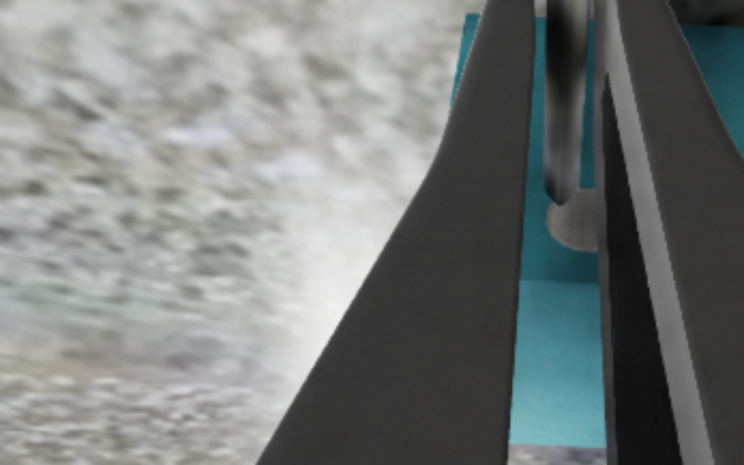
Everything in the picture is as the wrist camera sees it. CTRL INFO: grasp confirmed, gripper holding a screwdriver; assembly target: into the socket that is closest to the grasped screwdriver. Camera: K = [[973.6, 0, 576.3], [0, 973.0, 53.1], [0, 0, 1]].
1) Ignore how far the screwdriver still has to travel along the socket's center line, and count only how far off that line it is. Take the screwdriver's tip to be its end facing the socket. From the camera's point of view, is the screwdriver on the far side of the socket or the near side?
The near side
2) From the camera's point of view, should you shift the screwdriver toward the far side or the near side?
The far side
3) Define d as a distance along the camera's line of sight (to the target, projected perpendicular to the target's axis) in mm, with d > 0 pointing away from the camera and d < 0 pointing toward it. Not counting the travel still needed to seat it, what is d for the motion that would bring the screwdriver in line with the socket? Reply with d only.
1.6
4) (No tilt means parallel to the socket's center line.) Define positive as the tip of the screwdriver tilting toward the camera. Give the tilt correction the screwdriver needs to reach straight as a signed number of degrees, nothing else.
7
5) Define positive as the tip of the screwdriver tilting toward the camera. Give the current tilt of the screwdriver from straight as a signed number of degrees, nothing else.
-7
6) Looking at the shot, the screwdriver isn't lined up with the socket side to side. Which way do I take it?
Right
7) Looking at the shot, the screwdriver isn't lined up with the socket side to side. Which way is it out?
Left
